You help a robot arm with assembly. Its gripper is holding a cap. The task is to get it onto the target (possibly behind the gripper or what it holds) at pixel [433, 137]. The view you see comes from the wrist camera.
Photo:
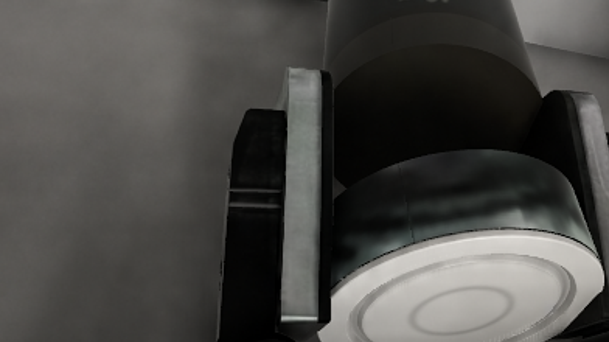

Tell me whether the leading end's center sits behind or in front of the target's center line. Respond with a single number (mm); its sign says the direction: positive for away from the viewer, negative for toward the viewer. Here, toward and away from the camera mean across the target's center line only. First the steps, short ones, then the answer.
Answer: Leading end at (444, 232), target at (433, 137)
Gap along the axis ≈ 21.1 mm
Pushed straight on, it lands at (434, 136)
Its miss has a component of 0.9 px toward the viewer
Scale that way ≈ 4.14 px/mm
Offset = 0.9 / 4.14 = 0.2 mm
Answer: -0.2
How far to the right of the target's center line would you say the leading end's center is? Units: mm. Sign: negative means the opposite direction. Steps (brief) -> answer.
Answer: Leading end at (444, 232), target at (433, 137)
Gap along the axis ≈ 21.1 mm
Pushed straight on, it lands at (434, 136)
Its miss has a component of 1.4 px to the right
Scale that way ≈ 5.69 px/mm
Offset = 1.4 / 5.69 = 0.2 mm
Answer: 0.2
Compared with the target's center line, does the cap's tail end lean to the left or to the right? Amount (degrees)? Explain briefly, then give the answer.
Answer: Leading end at (444, 232)
10 mm back along its center line: (457, 293)
If it were straight, that would be at (450, 289)
The difference has a component of 6.4 px to the right
At about 7.1 px/mm, that's 6.4 / 7.1 = 0.9 mm
Its tail end leans asin(0.9 / 10) = 5° that way, so its leading end points to the left
Answer: 5 deg right
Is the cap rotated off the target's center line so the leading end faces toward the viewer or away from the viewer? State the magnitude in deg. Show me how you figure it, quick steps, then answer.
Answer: Leading end at (444, 232)
10 mm back along its center line: (457, 293)
If it were straight, that would be at (450, 289)
The difference has a component of 6.4 px away from the viewer
At about 4.17 px/mm, that's 6.4 / 4.17 = 1.5 mm
Its tail end leans asin(1.5 / 10) = 9° that way, so its leading end points toward the viewer
Answer: 9 deg toward
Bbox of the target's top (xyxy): [317, 44, 546, 212]
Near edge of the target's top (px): (422, 44)
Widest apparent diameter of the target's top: 230 px
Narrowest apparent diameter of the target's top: 167 px
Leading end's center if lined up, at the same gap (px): (443, 233)
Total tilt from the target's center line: 10 deg
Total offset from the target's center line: 0.3 mm
